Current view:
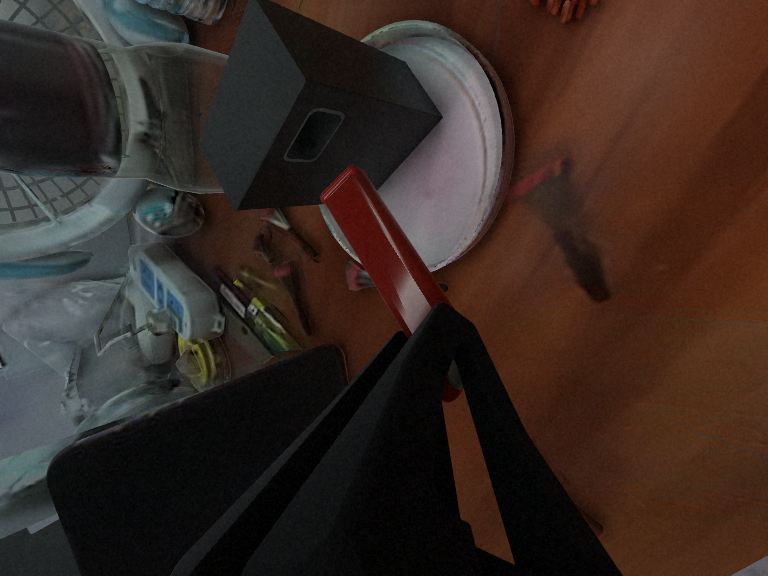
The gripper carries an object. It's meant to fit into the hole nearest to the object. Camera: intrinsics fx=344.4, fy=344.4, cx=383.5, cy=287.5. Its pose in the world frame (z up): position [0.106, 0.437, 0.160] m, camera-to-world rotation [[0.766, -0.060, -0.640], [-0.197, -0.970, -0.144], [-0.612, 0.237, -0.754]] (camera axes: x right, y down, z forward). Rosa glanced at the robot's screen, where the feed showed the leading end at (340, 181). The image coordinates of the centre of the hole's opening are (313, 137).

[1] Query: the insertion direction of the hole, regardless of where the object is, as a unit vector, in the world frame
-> [-0.43, 0.90, 0.00]
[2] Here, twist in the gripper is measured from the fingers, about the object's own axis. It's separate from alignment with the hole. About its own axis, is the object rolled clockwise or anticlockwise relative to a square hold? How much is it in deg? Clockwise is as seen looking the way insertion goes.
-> 15.0 degrees clockwise
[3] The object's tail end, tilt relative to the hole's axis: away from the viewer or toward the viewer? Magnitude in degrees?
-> 3.3 degrees toward
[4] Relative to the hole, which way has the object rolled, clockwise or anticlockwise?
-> clockwise
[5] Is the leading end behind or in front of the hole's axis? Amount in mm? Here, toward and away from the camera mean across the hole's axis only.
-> 1.1 mm behind
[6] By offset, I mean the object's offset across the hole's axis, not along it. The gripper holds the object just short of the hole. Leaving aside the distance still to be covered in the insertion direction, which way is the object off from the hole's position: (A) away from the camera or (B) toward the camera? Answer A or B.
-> A
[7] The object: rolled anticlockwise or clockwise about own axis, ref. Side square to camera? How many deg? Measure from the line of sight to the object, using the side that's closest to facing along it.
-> 20.5 degrees anticlockwise
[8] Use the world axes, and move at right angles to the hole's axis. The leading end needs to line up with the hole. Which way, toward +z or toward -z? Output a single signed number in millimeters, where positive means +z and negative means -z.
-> 0.8
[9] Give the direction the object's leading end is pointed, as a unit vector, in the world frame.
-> [-0.47, 0.88, -0.03]
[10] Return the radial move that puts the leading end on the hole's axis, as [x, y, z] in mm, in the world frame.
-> [0.7, 0.3, 0.8]
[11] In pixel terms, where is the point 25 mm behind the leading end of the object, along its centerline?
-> (376, 238)
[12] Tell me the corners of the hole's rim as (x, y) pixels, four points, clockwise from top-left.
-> (312, 109), (344, 116), (314, 160), (284, 158)
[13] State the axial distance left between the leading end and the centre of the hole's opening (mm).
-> 19.1
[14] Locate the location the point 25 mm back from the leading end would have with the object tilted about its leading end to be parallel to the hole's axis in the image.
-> (376, 240)
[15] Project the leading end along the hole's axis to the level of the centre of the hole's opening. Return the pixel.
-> (314, 139)
